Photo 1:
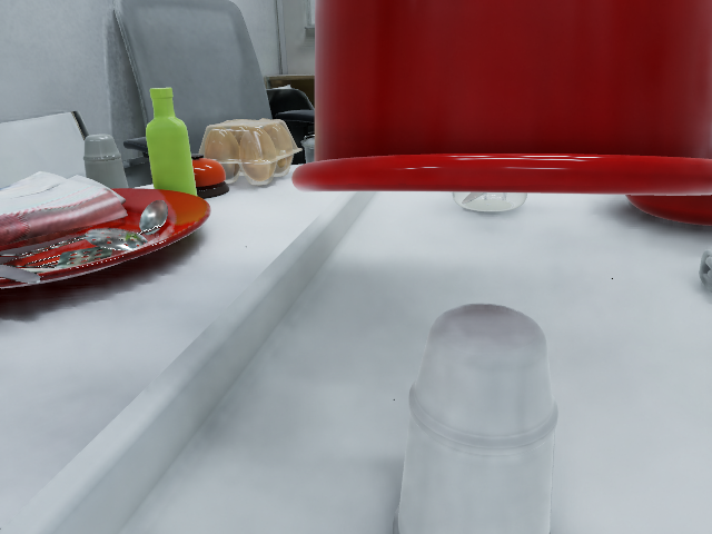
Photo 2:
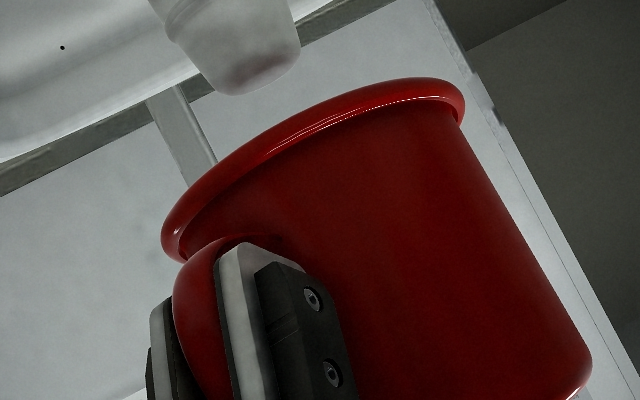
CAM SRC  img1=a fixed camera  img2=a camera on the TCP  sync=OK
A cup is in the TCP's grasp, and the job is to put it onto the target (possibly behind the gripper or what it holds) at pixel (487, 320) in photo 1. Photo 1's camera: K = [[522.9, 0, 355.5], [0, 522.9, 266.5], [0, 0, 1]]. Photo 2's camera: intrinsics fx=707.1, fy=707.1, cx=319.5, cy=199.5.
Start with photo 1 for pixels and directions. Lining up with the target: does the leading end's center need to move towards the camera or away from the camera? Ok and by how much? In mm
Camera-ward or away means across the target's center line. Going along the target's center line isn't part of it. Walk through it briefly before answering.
Photo 1: leading end at [493, 193], target at [487, 320]
Photo 2: leading end at [311, 172], target at [263, 79]
Let g be the gap along the axis, d the offset away from photo 1's camera, and s the offset to the right in photo 1
s ≈ -0.5 mm
In photo 1 it looks 29.0 mm out along the axis: 0.89 g + 0.45 d = 29.0
In photo 2 it looks 29.0 mm out along the axis: 0.97 g - 0.23 d + 0.02 s = 29.0
Solving: g = 30.8 mm, d = 3.6 mm
Answer: towards, 3.6 mm

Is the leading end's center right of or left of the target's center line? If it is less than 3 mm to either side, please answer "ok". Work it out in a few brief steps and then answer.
Leading end at [493, 193], target at [487, 320]
Gap along the axis ≈ 30.7 mm
Pushed straight on, it lands at [485, 313]
Its miss has a component of 1.9 px left
Scale that way ≈ 4.17 px/mm
Offset = 1.9 / 4.17 = 0.5 mm
Answer: ok

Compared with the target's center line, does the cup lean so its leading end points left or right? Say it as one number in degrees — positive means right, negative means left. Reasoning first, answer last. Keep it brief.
Leading end at [493, 193]
30 mm back along its center line: [499, 56]
If it were straight, that would be at [502, 51]
The difference has a component of 2.9 px left
At about 4.83 px/mm, that's 2.9 / 4.83 = 0.6 mm
Its tail end leans asin(0.6 / 30) = 1° that way, so its leading end points right
Answer: 1

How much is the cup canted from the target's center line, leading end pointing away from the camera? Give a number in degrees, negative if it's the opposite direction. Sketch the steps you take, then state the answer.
If it were straight, the cup would be seen about 77° from end-on
It's seen about 90° from end-on
Its tail end leans 90 - 77 = 13° away from the camera, so its leading end points towards the camera
Answer: -13
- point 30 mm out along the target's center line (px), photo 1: [495, 200]
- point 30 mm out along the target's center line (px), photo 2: [311, 171]
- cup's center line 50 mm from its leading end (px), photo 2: [395, 333]
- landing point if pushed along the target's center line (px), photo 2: [262, 76]

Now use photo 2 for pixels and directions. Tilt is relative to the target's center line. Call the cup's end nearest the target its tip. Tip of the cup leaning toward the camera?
No

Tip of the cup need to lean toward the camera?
Yes
